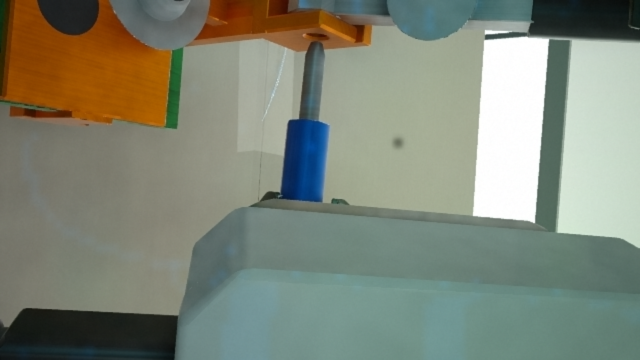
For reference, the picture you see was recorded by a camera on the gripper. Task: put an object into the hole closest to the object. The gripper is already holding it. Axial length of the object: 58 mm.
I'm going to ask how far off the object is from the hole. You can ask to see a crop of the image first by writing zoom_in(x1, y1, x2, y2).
zoom_in(260, 0, 400, 140)
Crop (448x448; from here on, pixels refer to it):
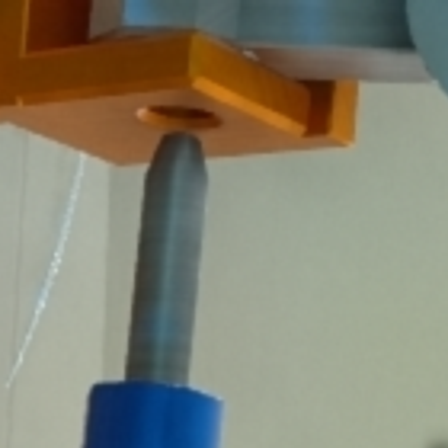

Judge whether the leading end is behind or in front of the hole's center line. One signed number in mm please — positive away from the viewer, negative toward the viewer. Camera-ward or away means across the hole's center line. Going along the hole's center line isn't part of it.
0.3

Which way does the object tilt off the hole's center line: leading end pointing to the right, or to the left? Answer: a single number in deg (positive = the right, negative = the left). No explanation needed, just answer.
1

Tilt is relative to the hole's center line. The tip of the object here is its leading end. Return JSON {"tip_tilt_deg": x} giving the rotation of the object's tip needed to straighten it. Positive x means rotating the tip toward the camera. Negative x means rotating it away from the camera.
{"tip_tilt_deg": 6}

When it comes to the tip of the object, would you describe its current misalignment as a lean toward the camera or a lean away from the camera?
Away
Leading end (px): [181, 137]
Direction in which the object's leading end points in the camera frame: [0.10, -0.99, 0.11]
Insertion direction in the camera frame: [0.09, -1.00, 0.00]
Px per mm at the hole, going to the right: 10.8
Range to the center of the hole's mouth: 18.4 cm
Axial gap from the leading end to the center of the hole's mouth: 1.8 mm
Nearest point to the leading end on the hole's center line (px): [179, 136]
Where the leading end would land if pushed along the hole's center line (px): [183, 118]
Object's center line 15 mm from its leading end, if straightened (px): [166, 298]
